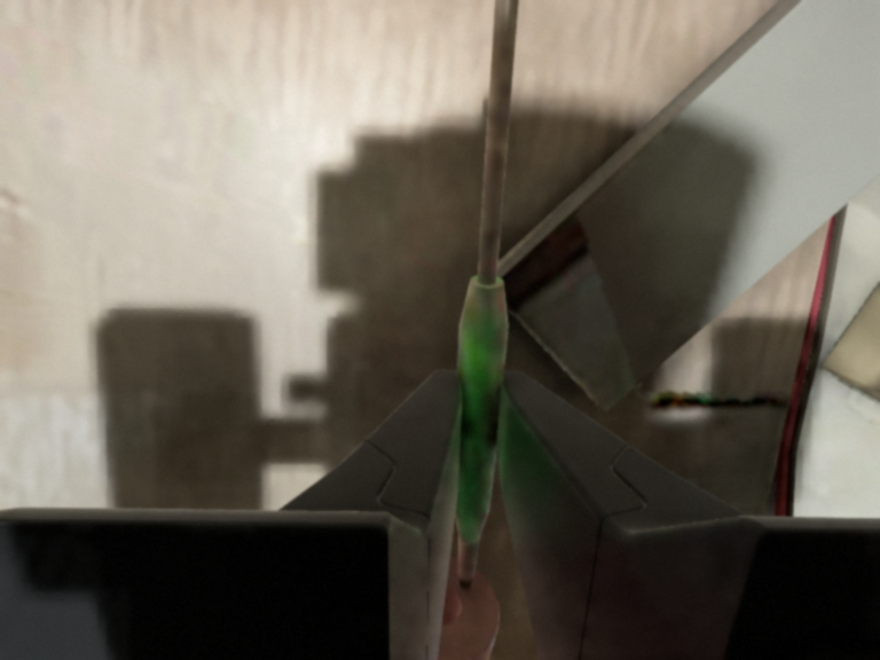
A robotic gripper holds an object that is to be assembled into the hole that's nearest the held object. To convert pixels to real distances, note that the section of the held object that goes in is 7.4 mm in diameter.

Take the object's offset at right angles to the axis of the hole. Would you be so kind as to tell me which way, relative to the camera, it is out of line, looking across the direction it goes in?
Away from the camera
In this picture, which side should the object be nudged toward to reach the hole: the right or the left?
It should be nudged toward the left.
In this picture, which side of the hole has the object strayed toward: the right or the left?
It has strayed toward the right.
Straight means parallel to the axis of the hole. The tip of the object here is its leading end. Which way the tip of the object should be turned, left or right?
It should be turned to the left.
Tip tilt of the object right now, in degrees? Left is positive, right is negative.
-7°
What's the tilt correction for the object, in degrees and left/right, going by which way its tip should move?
7° left
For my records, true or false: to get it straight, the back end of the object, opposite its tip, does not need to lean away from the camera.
False
